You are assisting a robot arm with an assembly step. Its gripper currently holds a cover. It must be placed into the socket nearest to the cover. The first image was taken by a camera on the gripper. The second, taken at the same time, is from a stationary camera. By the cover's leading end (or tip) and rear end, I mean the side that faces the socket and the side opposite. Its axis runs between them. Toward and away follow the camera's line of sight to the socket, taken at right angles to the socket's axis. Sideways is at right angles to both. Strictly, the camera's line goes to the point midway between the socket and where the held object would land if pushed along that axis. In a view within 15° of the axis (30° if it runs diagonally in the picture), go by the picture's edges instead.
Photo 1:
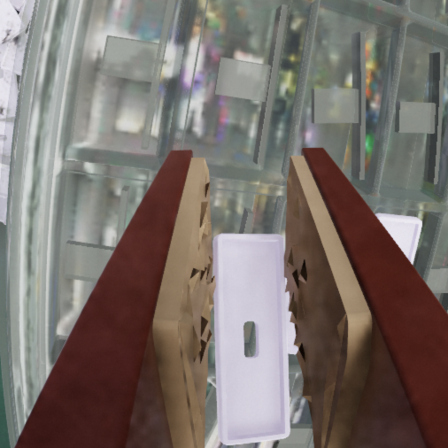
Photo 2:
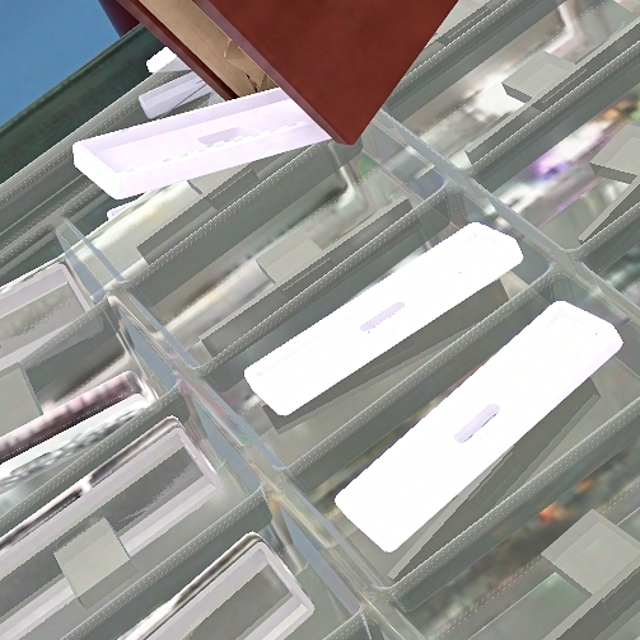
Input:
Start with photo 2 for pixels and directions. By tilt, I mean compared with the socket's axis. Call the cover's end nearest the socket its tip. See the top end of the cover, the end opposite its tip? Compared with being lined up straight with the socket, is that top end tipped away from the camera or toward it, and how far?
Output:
Away from the camera, 9 degrees.
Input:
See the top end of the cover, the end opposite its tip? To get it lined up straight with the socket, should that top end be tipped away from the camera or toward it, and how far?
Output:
Toward the camera, 9 degrees.
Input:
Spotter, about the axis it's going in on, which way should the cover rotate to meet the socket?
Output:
Clockwise
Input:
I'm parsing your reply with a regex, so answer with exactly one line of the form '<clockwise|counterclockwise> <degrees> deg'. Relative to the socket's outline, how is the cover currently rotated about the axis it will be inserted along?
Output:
counterclockwise 4 deg
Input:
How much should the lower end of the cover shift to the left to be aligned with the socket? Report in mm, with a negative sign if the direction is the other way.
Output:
-1.0
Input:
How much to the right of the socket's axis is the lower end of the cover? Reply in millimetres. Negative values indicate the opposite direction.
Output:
-1.0
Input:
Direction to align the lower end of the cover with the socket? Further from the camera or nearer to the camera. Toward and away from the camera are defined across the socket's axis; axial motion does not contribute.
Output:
Further
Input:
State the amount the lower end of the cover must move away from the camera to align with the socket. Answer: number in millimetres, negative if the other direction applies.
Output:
1.8
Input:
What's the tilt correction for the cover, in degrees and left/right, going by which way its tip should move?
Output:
24° right
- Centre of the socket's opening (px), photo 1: (214, 287)
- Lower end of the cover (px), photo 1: (248, 338)
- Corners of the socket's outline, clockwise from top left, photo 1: (176, 184), (279, 196), (245, 368), (154, 369)
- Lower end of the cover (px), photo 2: (223, 147)
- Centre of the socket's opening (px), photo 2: (282, 236)
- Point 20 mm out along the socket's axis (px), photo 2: (222, 130)
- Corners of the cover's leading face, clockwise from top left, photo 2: (71, 166), (319, 98), (370, 129), (114, 203)
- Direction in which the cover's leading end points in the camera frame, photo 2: [0.04, 0.84, 0.54]
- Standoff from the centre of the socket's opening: 18.9 mm
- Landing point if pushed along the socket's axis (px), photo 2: (279, 247)
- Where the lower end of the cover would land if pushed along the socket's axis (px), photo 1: (220, 293)
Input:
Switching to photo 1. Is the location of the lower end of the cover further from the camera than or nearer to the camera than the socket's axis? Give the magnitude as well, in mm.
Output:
Further, 2.0 mm
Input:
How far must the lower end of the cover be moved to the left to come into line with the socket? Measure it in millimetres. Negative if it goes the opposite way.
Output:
0.5
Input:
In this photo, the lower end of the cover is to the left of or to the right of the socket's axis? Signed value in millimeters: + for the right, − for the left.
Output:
0.5
